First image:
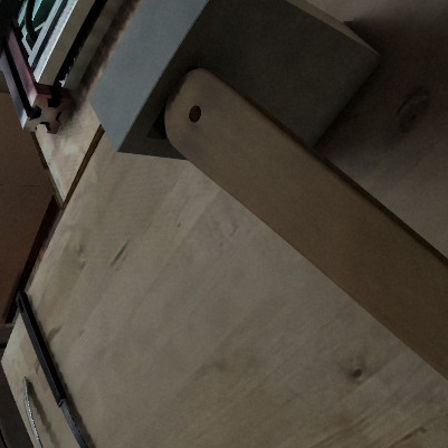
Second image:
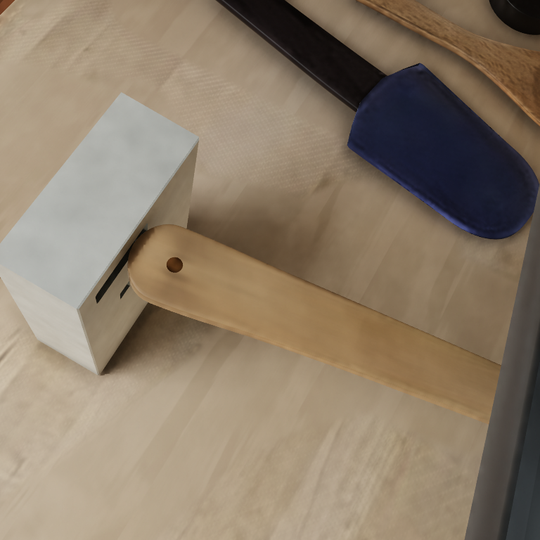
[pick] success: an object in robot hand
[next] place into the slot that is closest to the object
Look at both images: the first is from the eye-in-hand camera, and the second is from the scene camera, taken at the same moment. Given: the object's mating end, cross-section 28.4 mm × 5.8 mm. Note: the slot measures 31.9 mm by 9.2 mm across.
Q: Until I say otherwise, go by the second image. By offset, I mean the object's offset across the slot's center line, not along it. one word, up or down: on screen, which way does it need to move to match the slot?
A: down

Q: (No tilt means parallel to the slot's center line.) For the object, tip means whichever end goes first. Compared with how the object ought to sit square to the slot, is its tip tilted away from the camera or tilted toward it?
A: Toward it

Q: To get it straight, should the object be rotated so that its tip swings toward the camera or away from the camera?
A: Away from the camera

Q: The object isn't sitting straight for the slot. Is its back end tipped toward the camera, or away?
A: Away

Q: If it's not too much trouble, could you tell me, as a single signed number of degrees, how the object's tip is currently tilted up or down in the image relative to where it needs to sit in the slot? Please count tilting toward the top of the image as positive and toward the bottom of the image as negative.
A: -9°

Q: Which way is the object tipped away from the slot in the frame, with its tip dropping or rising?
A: dropping

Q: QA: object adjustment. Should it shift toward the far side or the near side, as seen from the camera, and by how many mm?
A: Far side, 1.8 mm
